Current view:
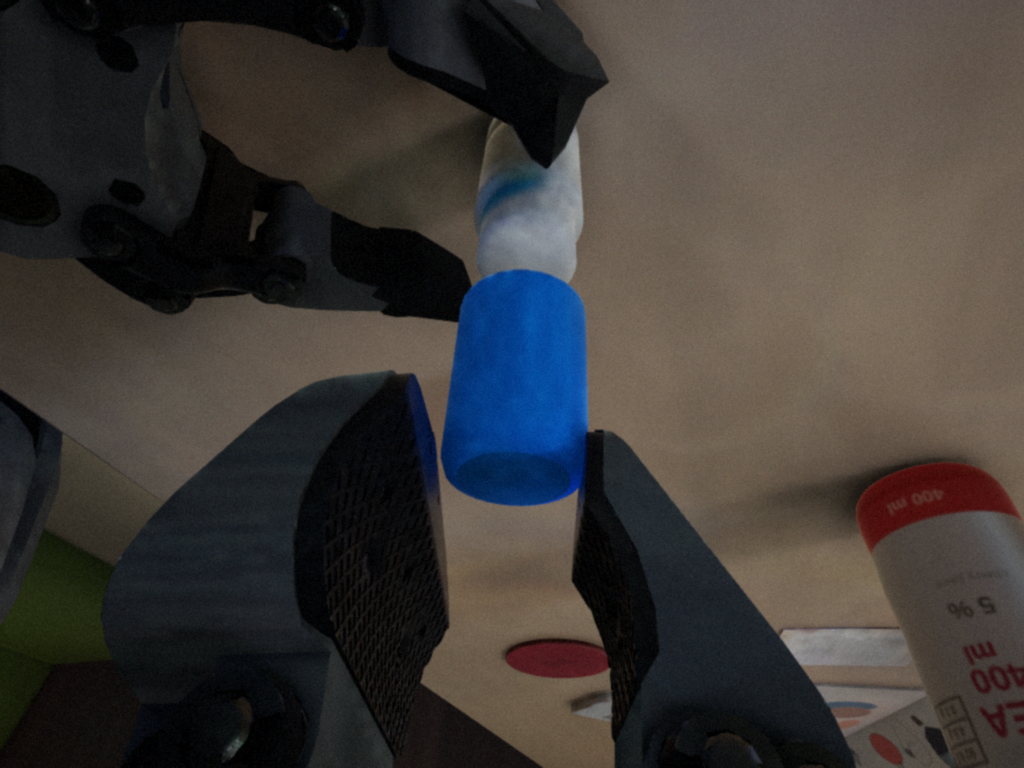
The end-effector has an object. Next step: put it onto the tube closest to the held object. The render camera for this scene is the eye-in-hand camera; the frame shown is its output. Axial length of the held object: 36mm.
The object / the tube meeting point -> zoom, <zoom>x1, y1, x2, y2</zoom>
<zoom>410, 80, 800, 470</zoom>
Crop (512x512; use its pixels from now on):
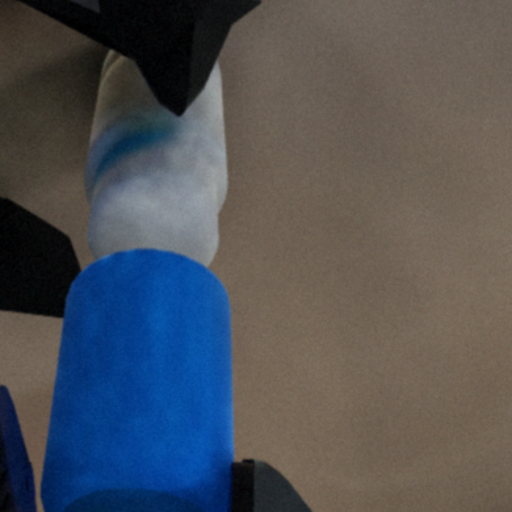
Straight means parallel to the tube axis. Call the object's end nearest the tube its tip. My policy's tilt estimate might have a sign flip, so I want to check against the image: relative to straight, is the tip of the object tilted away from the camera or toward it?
The tip is tilted toward the camera.
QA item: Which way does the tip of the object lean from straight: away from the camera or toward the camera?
The tip leans 6° toward the camera.
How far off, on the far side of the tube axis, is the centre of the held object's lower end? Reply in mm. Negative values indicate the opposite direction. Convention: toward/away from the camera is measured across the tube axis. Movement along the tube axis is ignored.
0.4
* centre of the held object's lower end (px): [147, 310]
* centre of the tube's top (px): [152, 242]
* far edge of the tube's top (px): [149, 294]
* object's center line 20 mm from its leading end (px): [141, 418]
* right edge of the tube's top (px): [218, 246]
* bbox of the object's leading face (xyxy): [66, 248, 230, 363]
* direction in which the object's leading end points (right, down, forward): [0.05, -0.80, 0.60]
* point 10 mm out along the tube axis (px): [150, 280]
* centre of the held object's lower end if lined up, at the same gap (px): [148, 308]
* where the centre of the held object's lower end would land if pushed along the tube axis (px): [151, 244]
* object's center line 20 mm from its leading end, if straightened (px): [142, 409]
